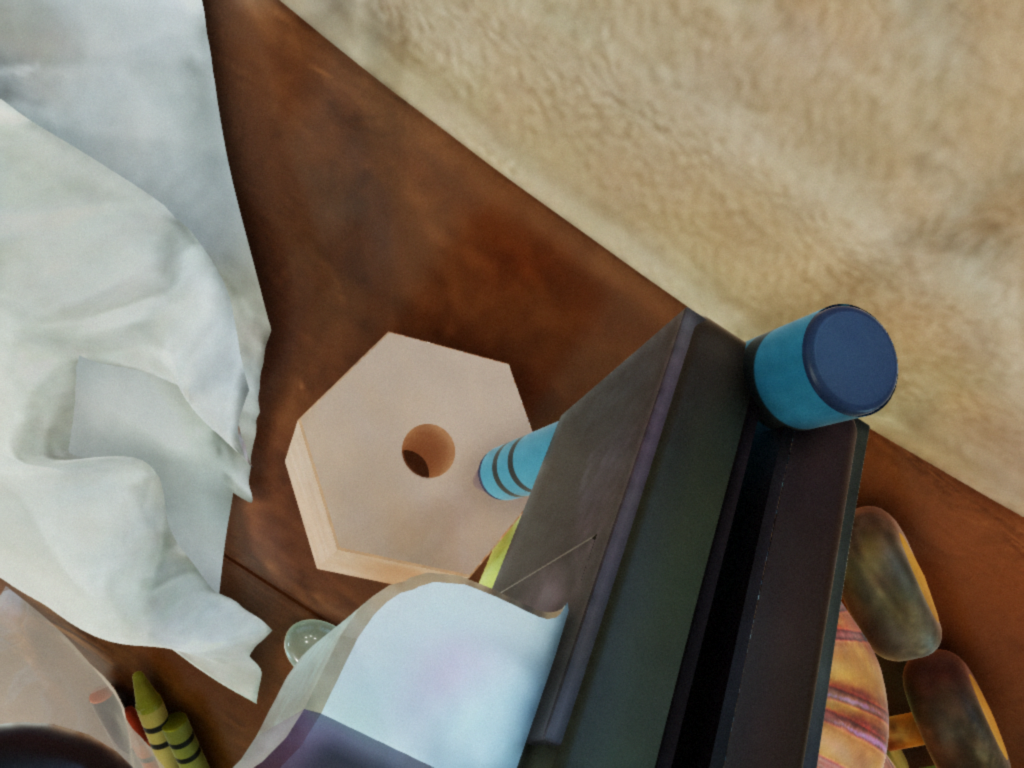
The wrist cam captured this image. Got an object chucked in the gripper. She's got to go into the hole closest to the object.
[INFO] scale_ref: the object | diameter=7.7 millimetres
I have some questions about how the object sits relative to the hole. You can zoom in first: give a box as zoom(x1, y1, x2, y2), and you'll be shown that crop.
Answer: zoom(330, 360, 570, 600)
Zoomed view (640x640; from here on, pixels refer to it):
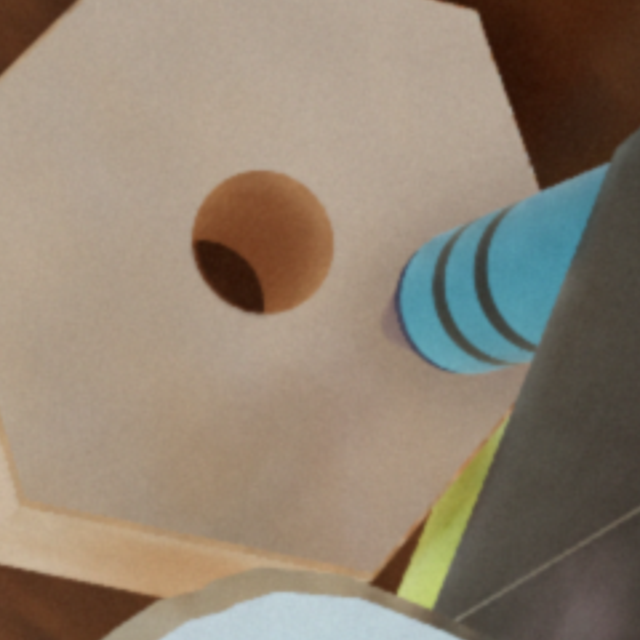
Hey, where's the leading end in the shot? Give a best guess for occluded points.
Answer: (401, 323)
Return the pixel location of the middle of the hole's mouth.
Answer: (263, 241)
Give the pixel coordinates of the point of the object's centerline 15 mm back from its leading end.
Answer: (485, 295)
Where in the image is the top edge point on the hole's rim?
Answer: (265, 170)
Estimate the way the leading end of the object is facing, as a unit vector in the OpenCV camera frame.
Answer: [-0.32, 0.20, 0.93]
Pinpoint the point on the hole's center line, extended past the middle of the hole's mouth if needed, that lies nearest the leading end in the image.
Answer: (296, 209)
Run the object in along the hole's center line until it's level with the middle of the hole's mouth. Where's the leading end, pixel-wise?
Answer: (362, 349)
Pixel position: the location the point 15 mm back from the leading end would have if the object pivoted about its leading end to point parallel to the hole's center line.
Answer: (476, 272)
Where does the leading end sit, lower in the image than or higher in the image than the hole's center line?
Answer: Lower
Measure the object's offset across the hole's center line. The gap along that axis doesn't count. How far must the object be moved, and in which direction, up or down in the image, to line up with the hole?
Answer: 6.3 mm up
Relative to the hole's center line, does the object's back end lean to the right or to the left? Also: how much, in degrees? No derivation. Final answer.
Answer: 2° right
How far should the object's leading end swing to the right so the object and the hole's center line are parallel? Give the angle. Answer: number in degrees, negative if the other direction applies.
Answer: 2
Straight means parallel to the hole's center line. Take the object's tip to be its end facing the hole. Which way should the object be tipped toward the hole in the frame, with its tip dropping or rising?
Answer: dropping
